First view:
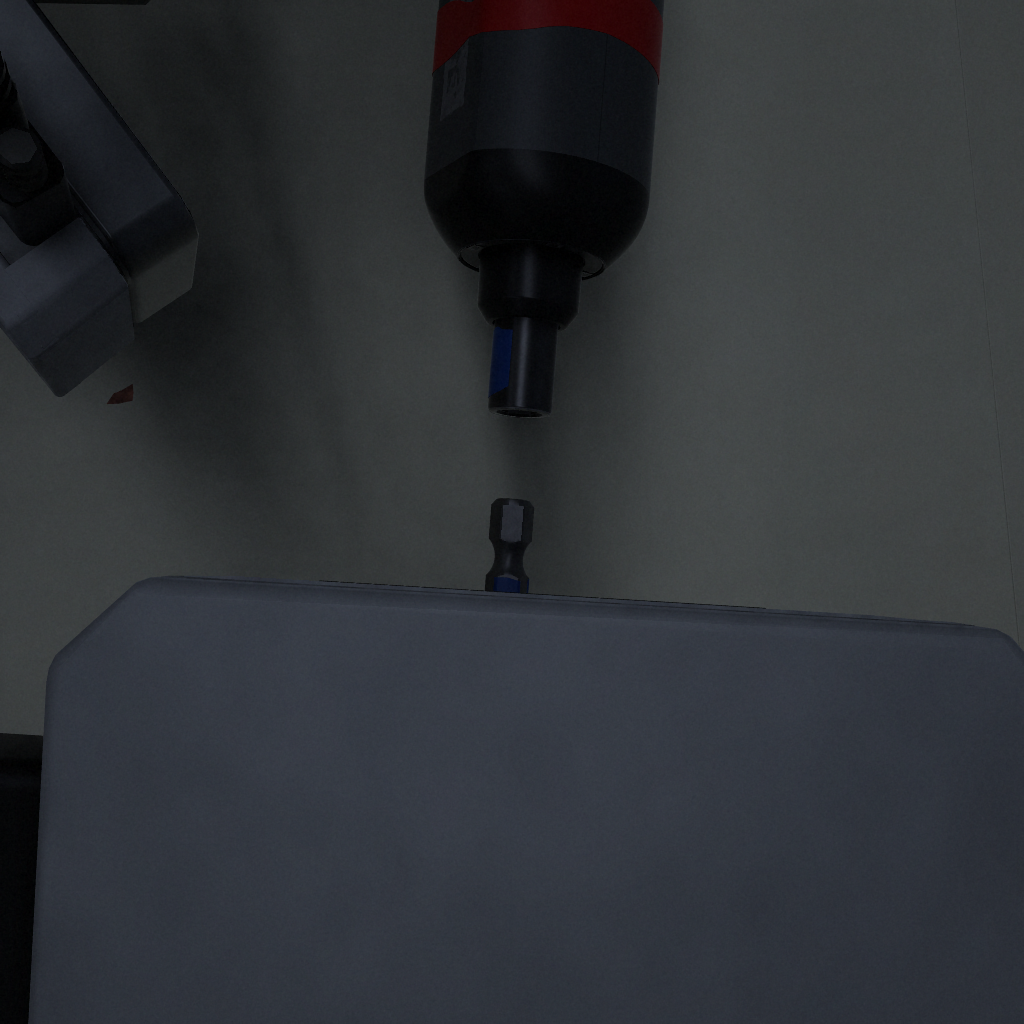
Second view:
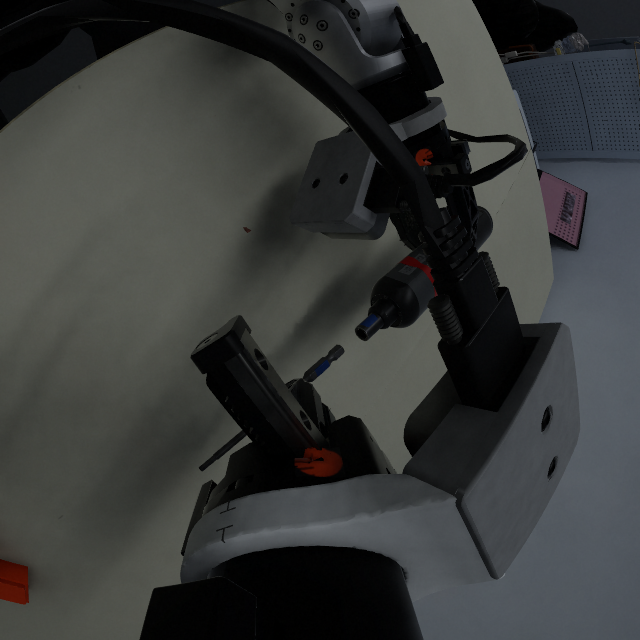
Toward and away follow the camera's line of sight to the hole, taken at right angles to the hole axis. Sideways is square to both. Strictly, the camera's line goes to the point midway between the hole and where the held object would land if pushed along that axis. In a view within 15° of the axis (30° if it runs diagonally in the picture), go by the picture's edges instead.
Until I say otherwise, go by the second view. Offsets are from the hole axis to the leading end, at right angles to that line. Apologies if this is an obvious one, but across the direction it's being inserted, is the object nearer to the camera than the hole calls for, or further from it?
further
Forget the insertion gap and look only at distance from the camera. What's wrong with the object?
Too far from the camera.
